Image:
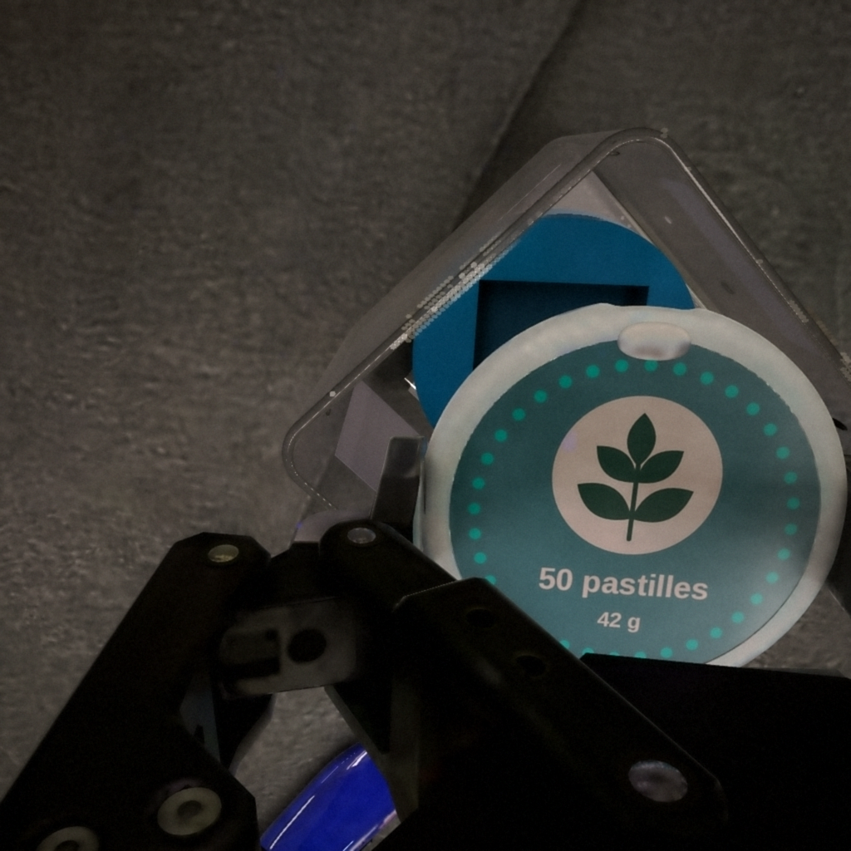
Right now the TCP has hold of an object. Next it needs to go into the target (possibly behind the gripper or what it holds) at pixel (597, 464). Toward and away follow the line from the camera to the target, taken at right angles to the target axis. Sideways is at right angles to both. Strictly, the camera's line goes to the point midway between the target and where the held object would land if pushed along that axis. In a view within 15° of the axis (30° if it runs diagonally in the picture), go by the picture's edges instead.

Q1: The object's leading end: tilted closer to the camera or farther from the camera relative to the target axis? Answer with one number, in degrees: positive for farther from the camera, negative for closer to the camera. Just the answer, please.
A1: 10
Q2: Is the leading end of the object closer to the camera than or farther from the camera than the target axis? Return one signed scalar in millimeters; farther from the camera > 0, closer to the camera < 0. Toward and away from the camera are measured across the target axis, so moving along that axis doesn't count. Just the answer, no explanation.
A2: -0.8
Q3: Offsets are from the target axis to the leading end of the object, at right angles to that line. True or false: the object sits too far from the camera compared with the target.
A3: False
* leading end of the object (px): (626, 508)
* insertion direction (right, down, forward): [-0.01, -0.43, 0.90]
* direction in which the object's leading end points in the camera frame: [0.06, -0.28, 0.96]
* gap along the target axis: 20.1 mm
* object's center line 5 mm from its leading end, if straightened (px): (632, 522)
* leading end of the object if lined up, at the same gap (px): (619, 514)
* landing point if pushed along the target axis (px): (603, 458)
